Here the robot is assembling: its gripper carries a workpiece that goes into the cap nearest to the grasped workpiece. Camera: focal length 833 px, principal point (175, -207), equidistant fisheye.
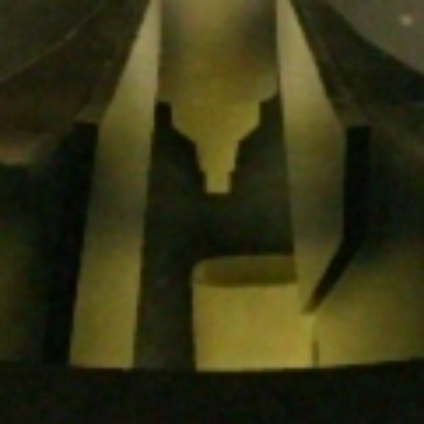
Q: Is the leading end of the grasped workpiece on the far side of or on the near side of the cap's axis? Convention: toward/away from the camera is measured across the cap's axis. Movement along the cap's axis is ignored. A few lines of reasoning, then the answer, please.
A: Leading end at (217, 190), cap at (253, 270)
Gap along the axis ≈ 15.3 mm
Pushed straight in, it lands at (219, 259)
Its miss has a component of 12.6 px to the far side
Scale that way ≈ 2.0 px/mm
Offset = 12.6 / 2.0 = 6.3 mm
Final answer: Far side

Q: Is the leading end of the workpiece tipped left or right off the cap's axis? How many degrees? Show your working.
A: Leading end at (217, 190)
30 mm back along its center line: (214, 54)
If it were straight, that would be at (212, 46)
The difference has a component of 1.4 px right
At about 5.27 px/mm, that's 1.4 / 5.27 = 0.3 mm
Its tail end leans asin(0.3 / 30) = 1° that way, so its leading end points left
Final answer: Left, 1°

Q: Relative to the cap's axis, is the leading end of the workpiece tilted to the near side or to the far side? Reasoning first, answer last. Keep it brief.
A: If it were straight, the workpiece would be seen about 70° from end-on
It's seen about 59° from end-on
Its tail end leans 70 - 59 = 11° to the near side, so its leading end points to the far side
Final answer: Far side

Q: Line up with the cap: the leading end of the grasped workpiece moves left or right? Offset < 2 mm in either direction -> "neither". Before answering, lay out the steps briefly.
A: Leading end at (217, 190), cap at (253, 270)
Gap along the axis ≈ 15.3 mm
Pushed straight in, it lands at (219, 259)
Its miss has a component of 33.3 px left
Scale that way ≈ 5.06 px/mm
Offset = 33.3 / 5.06 = 6.6 mm
Final answer: Right
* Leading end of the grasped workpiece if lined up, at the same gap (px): (251, 200)
